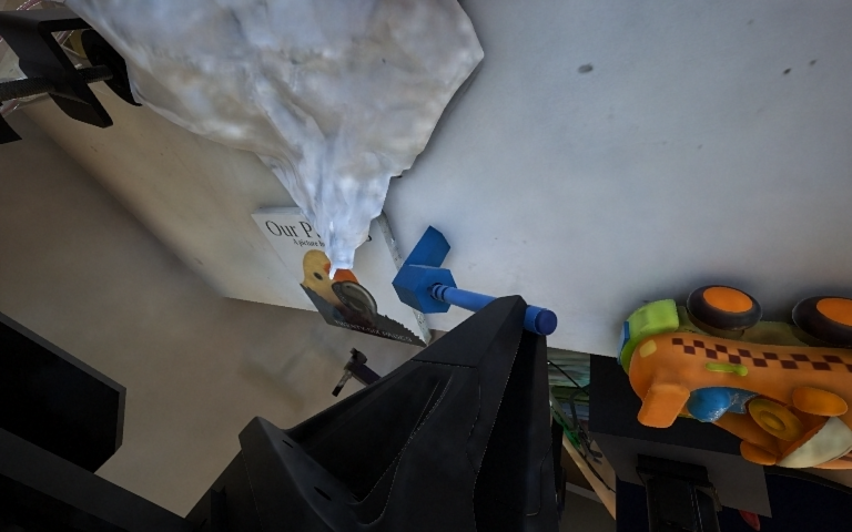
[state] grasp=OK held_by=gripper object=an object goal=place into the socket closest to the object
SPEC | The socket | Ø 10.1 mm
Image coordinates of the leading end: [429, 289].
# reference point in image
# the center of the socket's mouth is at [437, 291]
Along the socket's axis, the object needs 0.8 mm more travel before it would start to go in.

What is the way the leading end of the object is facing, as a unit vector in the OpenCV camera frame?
[-0.39, -0.04, 0.92]

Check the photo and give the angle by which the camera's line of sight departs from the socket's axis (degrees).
30°

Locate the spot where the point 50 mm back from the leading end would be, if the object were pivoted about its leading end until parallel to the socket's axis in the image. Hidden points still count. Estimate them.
[484, 307]

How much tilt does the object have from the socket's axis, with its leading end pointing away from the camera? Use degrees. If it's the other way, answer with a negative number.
3

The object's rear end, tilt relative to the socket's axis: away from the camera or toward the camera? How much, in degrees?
Toward, 3°

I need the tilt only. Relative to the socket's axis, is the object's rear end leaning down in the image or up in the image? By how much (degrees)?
Up, 1°

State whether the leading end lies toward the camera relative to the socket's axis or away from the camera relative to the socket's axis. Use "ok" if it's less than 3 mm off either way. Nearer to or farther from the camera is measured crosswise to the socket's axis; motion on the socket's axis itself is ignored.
Toward

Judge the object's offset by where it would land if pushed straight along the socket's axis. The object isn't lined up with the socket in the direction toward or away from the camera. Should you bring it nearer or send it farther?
Farther
